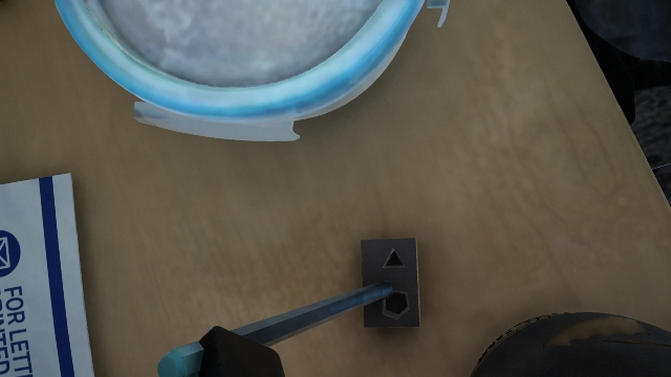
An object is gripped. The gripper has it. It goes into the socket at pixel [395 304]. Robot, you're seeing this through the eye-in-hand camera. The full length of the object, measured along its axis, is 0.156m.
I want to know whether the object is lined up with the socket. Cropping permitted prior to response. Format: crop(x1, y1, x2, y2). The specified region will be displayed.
crop(330, 240, 440, 350)
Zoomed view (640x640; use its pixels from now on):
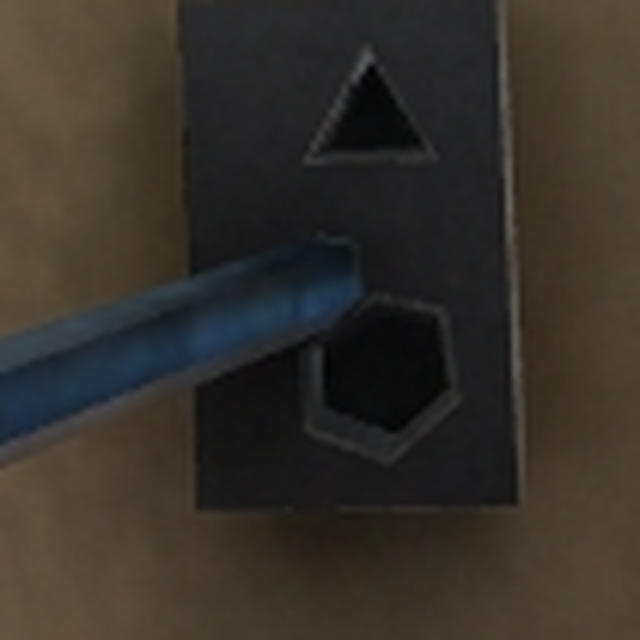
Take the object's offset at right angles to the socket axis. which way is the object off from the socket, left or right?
left
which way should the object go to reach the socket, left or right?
right
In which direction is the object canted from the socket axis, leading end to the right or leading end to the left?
right
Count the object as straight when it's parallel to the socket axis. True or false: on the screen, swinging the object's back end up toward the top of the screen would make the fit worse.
False
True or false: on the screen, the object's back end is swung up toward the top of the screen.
False
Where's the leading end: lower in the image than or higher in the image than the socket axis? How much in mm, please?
higher, 7.3 mm
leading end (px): (324, 281)
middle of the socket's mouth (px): (380, 378)
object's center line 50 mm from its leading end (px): (90, 369)
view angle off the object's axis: 18 deg
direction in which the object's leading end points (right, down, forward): [0.37, 0.04, 0.93]
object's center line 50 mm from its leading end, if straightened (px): (271, 343)
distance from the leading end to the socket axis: 8.3 mm
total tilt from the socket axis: 13 deg
